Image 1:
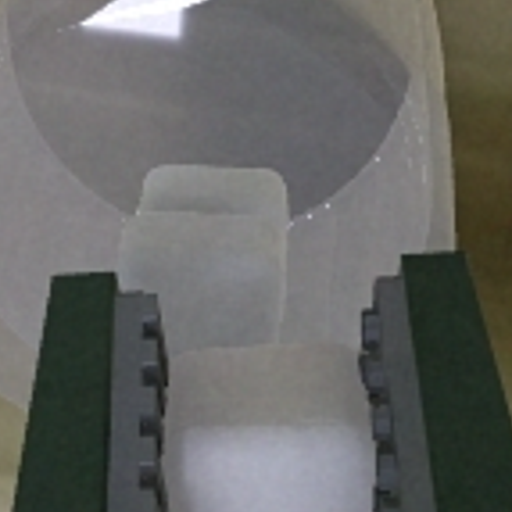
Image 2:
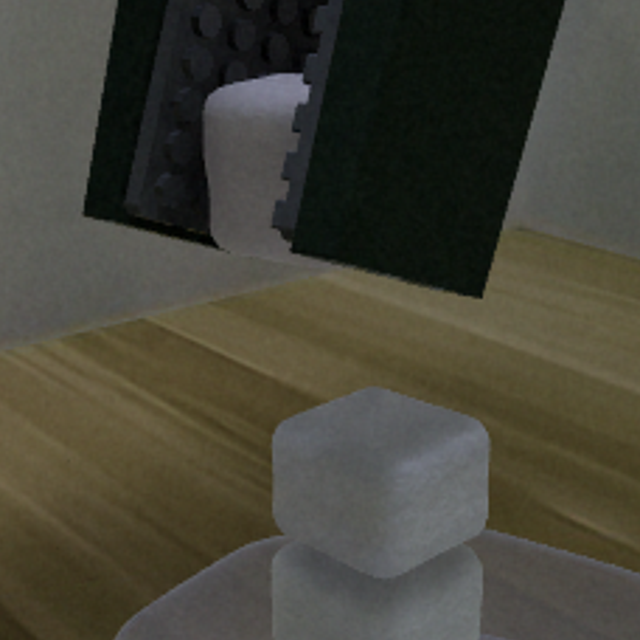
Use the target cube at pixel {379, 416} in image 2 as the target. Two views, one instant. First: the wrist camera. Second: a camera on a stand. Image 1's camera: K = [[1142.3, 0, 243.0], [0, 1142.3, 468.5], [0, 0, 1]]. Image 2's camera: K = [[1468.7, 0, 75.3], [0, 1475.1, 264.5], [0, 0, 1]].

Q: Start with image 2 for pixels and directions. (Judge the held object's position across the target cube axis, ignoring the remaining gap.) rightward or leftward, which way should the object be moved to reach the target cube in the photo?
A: rightward
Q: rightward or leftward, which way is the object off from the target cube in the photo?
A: leftward
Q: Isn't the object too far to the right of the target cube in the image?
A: No
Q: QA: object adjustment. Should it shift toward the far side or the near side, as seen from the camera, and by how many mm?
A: Near side, 2.6 mm
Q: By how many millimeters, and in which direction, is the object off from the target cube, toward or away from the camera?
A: 2.6 mm away from the camera
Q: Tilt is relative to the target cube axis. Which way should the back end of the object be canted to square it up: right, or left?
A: It should be canted right.
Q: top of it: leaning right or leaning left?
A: left
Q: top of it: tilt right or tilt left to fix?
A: right
